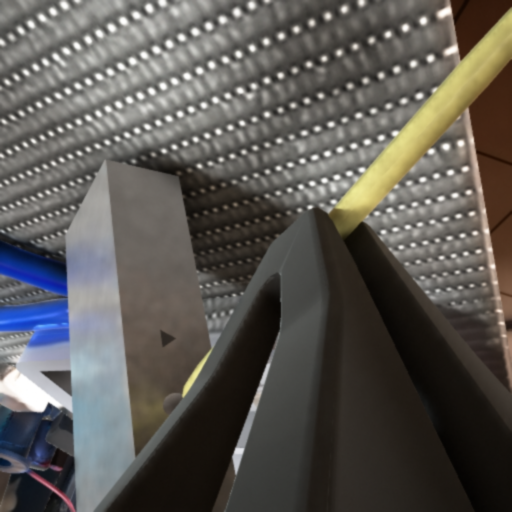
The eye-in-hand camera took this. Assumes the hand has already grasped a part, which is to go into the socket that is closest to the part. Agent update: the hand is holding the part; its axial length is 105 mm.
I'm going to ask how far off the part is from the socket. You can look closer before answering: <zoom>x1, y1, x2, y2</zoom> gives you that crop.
<zoom>120, 340, 220, 440</zoom>
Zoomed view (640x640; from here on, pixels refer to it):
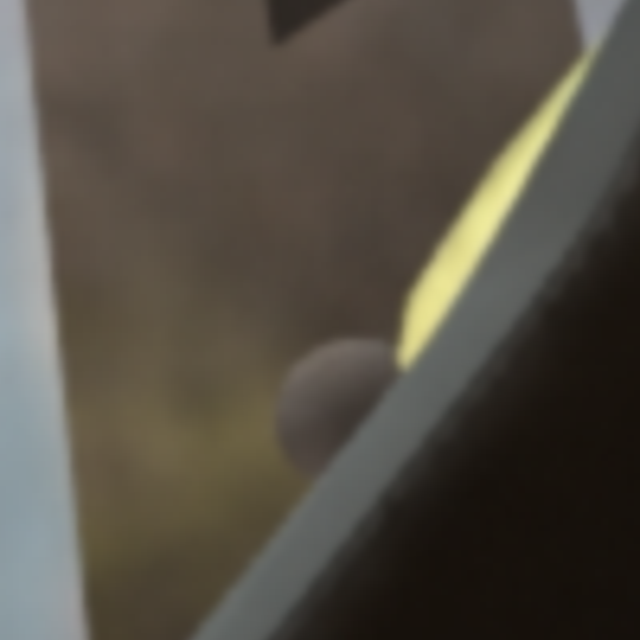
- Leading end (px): [413, 360]
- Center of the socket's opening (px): [358, 414]
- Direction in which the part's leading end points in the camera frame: [-0.56, 0.69, 0.46]
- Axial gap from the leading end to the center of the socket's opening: 0.0048 m
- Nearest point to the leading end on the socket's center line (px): [414, 379]
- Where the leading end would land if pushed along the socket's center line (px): [357, 395]

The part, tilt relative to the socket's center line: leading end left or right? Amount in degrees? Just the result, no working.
2° left

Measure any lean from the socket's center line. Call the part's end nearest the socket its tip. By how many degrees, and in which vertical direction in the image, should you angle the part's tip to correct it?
16° up

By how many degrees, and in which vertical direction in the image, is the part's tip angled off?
16° down
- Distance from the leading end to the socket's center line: 0.0007 m
